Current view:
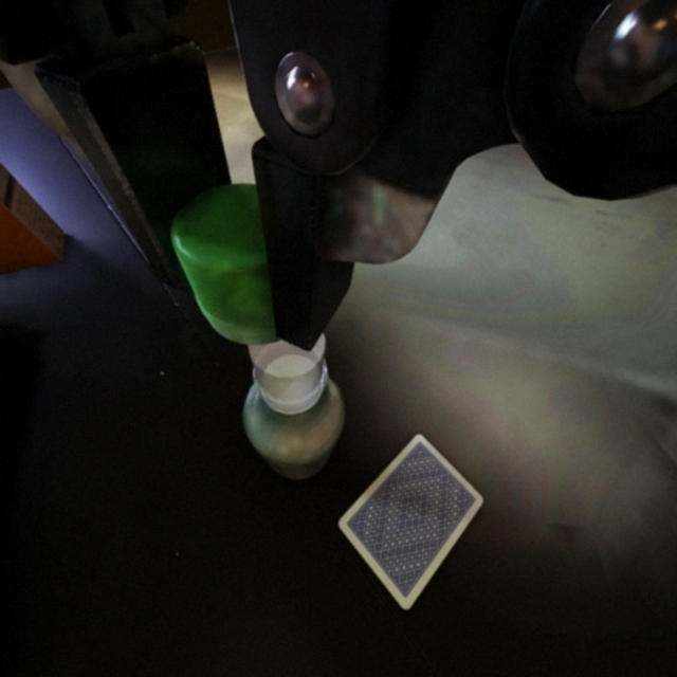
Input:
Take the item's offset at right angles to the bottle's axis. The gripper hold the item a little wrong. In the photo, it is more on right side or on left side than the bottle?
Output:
Left side
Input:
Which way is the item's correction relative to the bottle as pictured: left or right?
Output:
Right
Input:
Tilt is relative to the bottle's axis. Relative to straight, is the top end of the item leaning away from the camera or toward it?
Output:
It leans 3 degrees away from the camera.
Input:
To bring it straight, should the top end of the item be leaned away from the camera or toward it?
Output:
Lean it 3 degrees toward the camera.
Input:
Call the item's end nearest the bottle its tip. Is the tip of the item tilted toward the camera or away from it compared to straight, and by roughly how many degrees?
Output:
Toward the camera, 3°
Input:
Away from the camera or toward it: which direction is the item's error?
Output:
Away from the camera.
